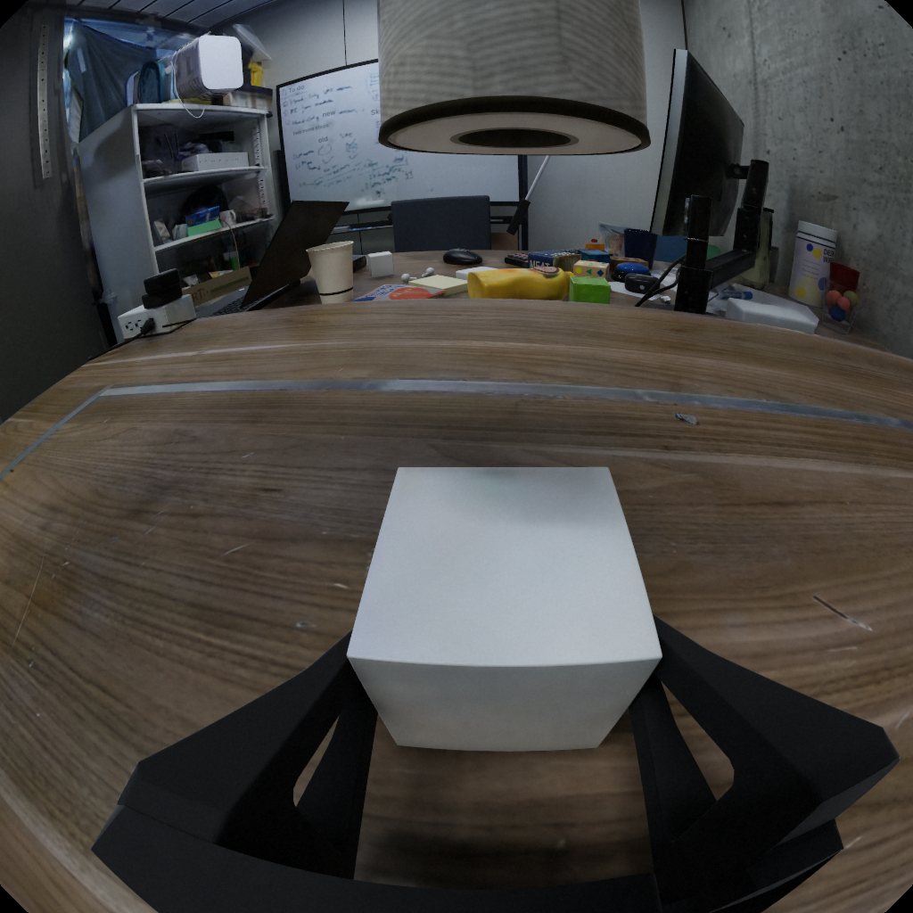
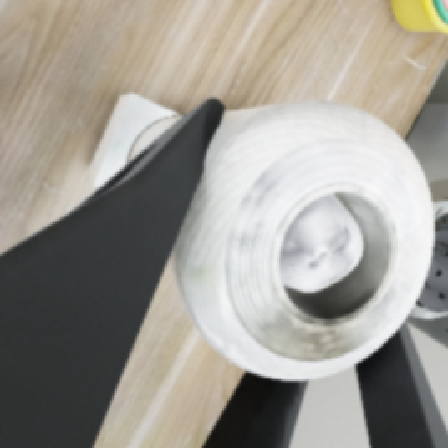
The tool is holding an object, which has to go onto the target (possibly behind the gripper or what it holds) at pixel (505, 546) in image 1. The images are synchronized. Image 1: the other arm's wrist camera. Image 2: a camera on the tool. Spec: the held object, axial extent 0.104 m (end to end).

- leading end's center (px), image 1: (514, 139)
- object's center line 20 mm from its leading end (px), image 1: (510, 43)
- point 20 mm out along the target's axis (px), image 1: (507, 482)
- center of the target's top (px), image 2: (157, 157)
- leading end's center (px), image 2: (181, 170)
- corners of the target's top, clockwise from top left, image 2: (132, 91), (218, 132), (181, 218), (91, 185)
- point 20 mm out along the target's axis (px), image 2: (164, 162)
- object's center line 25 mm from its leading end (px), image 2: (197, 179)
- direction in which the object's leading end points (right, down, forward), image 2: [-0.26, -0.10, 0.96]
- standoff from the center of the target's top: 88 mm
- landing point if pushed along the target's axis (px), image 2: (144, 148)
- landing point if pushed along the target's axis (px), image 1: (512, 515)
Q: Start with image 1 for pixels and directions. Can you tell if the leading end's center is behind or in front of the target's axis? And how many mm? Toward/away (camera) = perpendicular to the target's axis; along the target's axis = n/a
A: 11 mm behind
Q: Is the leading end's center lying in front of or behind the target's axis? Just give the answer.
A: behind
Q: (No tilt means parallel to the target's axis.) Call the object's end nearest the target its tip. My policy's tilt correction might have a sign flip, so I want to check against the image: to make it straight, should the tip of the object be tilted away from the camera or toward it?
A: The tip should be tilted away from the camera.
